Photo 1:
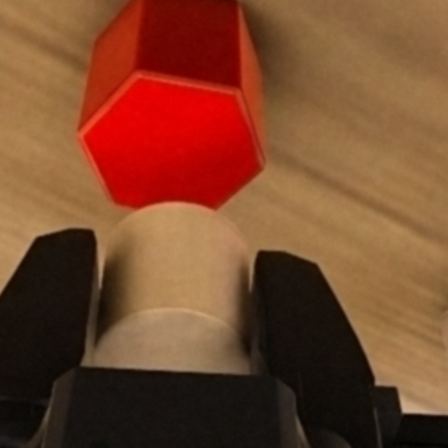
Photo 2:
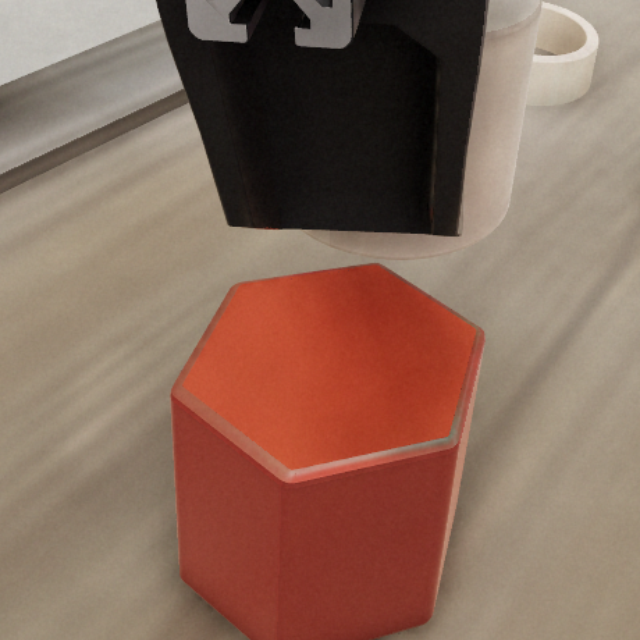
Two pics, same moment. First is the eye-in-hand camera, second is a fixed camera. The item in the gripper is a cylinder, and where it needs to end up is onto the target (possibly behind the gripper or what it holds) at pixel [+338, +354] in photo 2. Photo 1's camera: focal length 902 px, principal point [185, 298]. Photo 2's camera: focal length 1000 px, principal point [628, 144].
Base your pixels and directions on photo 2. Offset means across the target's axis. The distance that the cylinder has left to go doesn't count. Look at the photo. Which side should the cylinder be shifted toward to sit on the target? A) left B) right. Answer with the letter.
A

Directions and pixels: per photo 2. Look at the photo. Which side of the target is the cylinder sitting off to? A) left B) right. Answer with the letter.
B

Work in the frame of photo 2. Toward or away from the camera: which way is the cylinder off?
Away from the camera

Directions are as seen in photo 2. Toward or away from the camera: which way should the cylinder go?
Toward the camera

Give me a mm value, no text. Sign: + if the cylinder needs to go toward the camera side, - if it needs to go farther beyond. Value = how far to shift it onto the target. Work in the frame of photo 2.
2.0
